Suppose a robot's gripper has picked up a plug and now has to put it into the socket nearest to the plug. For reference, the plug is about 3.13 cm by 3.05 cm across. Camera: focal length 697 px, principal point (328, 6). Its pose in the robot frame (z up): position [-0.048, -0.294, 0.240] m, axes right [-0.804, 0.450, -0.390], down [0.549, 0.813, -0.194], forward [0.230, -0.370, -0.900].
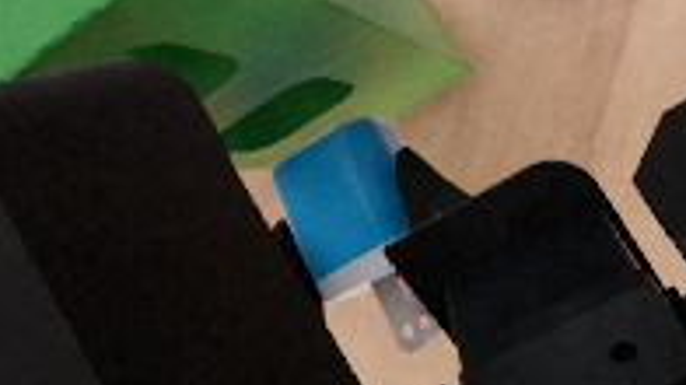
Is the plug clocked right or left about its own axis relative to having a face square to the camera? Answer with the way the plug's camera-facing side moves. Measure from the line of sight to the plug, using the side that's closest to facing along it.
left
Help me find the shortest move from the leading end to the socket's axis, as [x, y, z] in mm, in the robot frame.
[6.1, 0.0, 5.6]
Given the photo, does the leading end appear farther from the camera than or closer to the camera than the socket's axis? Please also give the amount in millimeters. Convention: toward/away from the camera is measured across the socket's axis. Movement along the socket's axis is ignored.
Can't tell exactly from this view: probably between 1.0 mm farther and 15.0 mm farther. A closer look or another angle would help.
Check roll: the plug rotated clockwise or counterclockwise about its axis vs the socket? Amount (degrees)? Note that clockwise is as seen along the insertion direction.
2° clockwise
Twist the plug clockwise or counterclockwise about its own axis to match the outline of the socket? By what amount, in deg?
2° counterclockwise
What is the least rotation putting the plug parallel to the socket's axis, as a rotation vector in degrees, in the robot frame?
[-3, 0, 1]
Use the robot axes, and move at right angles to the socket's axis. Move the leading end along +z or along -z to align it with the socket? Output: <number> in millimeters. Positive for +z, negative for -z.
5.6
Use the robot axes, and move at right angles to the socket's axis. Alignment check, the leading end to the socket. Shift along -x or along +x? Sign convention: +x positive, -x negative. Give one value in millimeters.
6.1
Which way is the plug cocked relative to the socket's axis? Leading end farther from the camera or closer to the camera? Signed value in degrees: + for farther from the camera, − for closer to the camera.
2
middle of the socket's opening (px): (283, 117)
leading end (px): (329, 142)
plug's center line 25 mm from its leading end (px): (373, 235)
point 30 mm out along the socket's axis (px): (336, 226)
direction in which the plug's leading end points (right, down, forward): [-0.42, -0.81, 0.41]
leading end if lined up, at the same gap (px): (301, 154)
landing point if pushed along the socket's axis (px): (311, 106)
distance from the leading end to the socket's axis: 8.3 mm
